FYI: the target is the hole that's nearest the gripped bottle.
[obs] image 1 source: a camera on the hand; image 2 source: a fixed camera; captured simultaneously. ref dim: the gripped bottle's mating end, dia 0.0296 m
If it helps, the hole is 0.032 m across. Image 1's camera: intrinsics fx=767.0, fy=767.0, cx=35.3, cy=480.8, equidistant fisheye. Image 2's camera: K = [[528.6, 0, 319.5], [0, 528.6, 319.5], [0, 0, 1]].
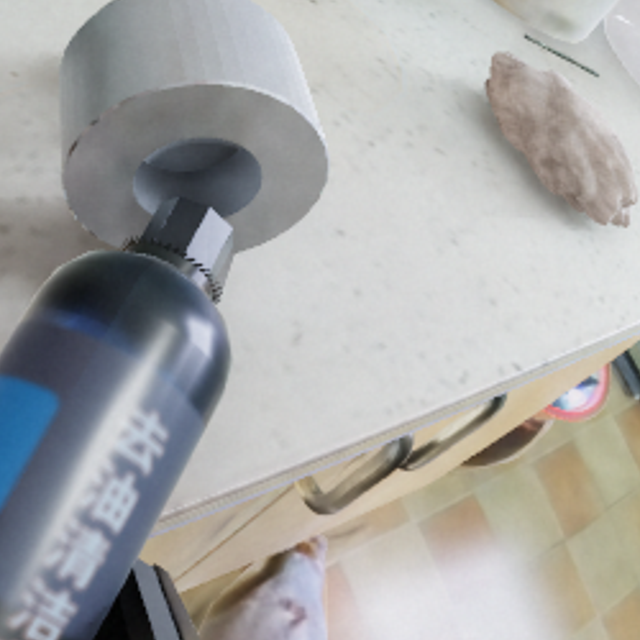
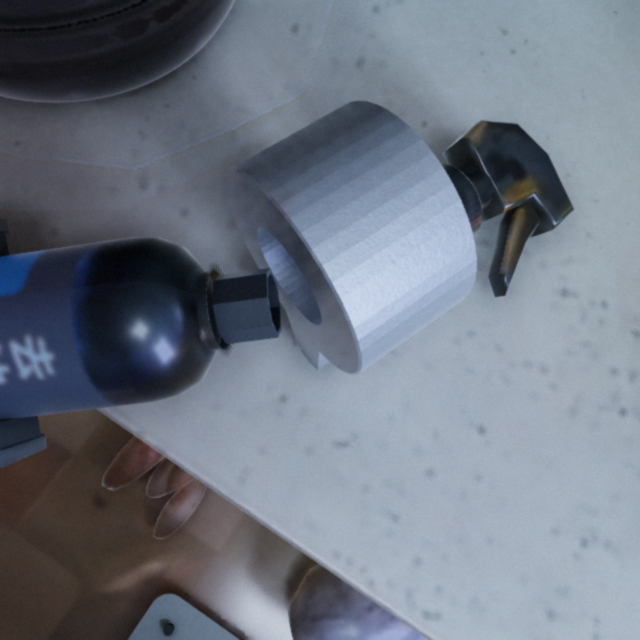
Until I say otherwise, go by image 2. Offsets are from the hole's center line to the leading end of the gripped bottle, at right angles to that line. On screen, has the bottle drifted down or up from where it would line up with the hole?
Down

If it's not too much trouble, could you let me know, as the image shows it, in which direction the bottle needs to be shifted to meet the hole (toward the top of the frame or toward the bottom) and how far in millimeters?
Toward the top of the frame, 3.8 mm

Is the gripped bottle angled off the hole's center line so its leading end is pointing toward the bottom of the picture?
Yes

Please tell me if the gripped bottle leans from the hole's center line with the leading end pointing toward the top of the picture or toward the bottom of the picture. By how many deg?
Down, 24.4°

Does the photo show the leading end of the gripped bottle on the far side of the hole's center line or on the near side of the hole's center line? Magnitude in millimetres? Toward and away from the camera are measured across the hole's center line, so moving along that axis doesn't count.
Far side, 8.5 mm

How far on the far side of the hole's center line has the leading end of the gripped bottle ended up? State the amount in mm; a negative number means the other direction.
8.5

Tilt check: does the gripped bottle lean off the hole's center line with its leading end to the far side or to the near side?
Near side

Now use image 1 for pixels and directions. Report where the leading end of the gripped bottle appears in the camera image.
[197, 224]

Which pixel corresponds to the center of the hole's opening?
[198, 183]

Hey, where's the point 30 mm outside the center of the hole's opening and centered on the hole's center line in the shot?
[213, 282]

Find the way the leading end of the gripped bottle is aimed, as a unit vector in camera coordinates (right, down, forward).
[0.49, -0.86, 0.14]

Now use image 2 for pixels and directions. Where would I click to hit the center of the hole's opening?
[288, 277]

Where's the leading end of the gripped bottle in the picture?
[274, 302]

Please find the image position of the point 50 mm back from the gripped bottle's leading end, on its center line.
[113, 323]

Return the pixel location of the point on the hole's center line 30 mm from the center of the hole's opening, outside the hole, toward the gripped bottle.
[196, 335]

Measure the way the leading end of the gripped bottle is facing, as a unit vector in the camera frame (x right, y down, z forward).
[0.99, -0.13, -0.09]

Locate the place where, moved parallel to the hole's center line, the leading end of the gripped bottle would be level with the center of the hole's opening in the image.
[290, 292]

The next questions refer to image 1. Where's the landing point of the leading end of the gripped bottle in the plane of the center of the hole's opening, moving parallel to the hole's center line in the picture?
[194, 207]
